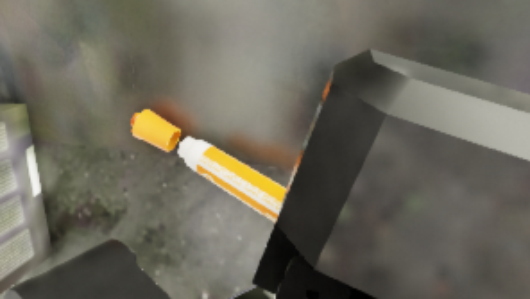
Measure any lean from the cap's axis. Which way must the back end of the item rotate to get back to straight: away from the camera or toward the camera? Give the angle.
Away from the camera, 12°
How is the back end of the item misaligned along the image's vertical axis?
Tilted down
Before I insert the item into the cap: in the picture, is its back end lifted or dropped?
Dropped
